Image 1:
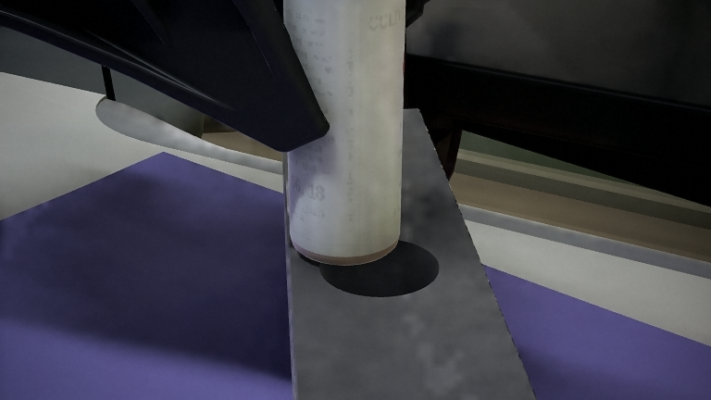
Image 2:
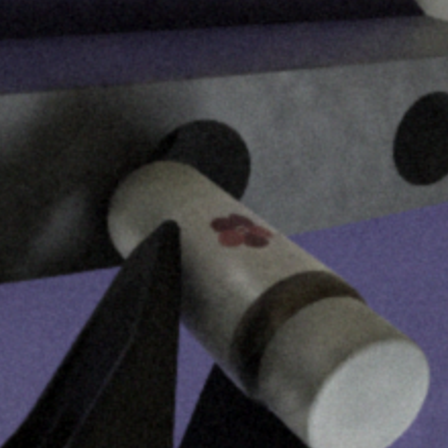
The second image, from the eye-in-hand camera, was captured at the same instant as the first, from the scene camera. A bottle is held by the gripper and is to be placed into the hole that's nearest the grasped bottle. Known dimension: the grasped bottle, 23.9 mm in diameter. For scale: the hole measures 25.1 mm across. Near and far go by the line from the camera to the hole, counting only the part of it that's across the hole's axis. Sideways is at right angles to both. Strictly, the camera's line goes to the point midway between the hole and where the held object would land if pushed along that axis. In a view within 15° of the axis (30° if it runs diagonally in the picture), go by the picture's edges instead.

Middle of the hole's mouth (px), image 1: (379, 266)
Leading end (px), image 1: (345, 242)
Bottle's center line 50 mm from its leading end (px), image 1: (344, 17)
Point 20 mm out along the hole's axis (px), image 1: (380, 179)
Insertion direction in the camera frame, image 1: [0.00, 0.90, 0.43]
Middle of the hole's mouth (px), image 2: (199, 175)
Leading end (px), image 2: (157, 210)
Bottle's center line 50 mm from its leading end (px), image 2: (273, 317)
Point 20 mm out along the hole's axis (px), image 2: (241, 208)
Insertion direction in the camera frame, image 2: [-0.49, -0.17, 0.86]
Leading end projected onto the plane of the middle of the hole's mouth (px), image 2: (156, 209)
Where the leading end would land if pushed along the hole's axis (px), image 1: (345, 245)
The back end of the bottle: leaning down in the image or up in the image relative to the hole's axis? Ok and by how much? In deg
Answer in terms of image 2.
0°
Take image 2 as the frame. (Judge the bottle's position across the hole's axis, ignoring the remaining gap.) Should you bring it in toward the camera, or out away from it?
Out away from it
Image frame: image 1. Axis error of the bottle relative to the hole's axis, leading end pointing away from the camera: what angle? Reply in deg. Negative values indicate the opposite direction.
0
